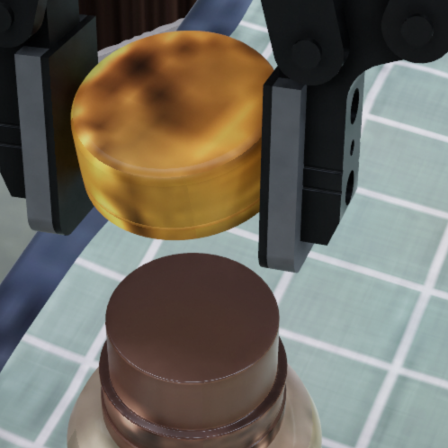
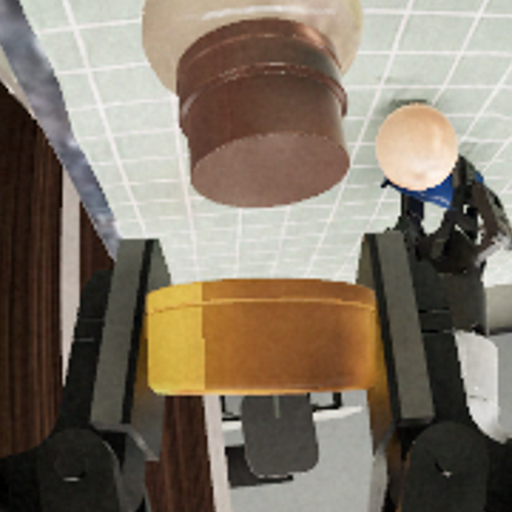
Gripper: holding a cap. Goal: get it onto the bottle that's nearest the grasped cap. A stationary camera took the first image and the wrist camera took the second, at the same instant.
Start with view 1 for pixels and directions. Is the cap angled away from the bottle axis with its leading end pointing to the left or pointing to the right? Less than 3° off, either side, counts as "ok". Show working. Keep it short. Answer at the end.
Leading end at [186, 160]
10 mm back along its center line: [179, 123]
If it were straight, that would be at [186, 120]
The difference has a component of 6.8 px to the left
At about 5.42 px/mm, that's 6.8 / 5.42 = 1.3 mm
Its back end leans asin(1.3 / 10) = 7° that way, so its leading end points to the right
Answer: Right

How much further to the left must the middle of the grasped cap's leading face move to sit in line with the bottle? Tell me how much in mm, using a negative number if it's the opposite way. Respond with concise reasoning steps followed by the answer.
Leading end at [186, 160], bottle at [192, 314]
Gap along the axis ≈ 29.5 mm
Pushed straight on, it lands at [187, 267]
Its miss has a component of 5.5 px to the left
Scale that way ≈ 4.99 px/mm
Offset = 5.5 / 4.99 = 1.1 mm
Answer: -1.1

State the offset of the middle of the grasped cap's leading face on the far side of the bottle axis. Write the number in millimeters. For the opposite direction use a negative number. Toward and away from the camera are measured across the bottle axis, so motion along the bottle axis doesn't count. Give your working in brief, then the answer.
View 1: leading end at [186, 160], bottle at [192, 314]
View 2: leading end at [261, 298], bottle at [270, 176]
Let g be the gap along the axis, d the offset away from view 1's camera, and s the offset to the right in view 1
s ≈ -1.1 mm
In view 1 it looks 29.0 mm out along the axis: 0.66 g + 0.75 d = 29.0
In view 2 it looks 20.9 mm out along the axis: 0.89 g - 0.44 d - 0.12 s = 20.9
Solving: g = 29.6 mm, d = 12.6 mm
Answer: +12.6

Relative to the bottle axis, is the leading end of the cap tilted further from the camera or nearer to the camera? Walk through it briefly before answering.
If it were straight, the cap would be seen about 47° from end-on
It's seen about 44° from end-on
Its back end leans 47 - 44 = 3° nearer to the camera, so its leading end points further from the camera
Answer: Further
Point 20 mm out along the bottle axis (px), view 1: [192, 243]
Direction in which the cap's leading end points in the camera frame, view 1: [0.11, 0.65, 0.75]
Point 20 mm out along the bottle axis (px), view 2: [282, 265]
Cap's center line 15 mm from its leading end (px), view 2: [262, 384]
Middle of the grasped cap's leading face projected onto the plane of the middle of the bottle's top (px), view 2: [244, 152]
